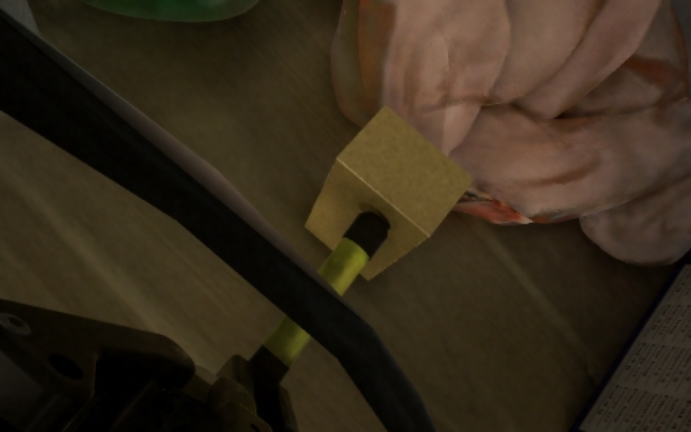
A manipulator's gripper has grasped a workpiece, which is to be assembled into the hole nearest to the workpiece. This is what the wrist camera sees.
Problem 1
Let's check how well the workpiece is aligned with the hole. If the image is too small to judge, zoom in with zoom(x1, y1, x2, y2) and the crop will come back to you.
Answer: zoom(310, 150, 450, 290)
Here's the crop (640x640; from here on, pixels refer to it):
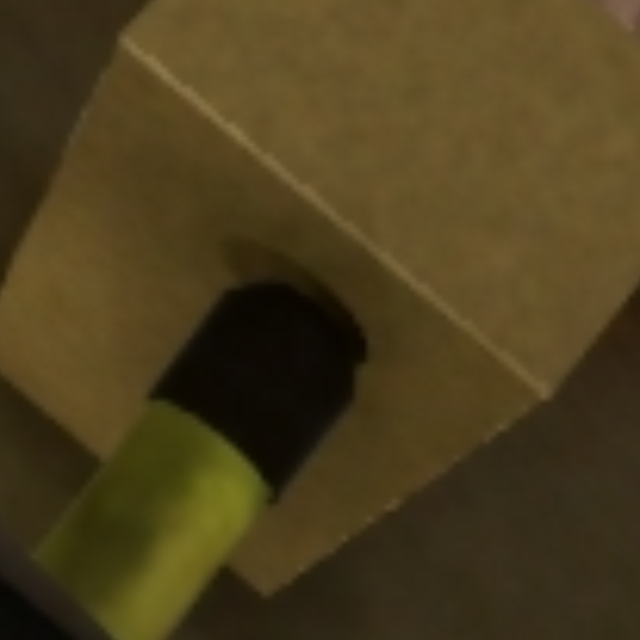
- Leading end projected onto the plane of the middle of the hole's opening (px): (336, 288)
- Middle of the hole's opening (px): (294, 298)
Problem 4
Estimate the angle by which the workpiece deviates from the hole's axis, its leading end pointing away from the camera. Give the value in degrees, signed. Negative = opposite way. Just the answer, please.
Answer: -5.5
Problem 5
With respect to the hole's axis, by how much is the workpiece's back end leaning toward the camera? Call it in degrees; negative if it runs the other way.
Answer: -5.5
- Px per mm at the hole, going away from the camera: 4.6
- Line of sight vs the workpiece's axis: 73.2 degrees
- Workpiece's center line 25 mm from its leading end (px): (110, 555)
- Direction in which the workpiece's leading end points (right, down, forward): [0.63, -0.73, 0.26]
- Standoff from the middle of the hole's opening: 3.3 mm
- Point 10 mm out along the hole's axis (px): (220, 385)
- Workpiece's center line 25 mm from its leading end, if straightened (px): (115, 550)
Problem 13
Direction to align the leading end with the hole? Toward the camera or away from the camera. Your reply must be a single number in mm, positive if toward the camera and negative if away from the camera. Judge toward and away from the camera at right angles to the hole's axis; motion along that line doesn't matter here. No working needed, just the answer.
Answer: -7.4
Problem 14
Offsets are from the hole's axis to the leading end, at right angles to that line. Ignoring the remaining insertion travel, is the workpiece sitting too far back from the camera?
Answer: No.
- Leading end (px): (312, 317)
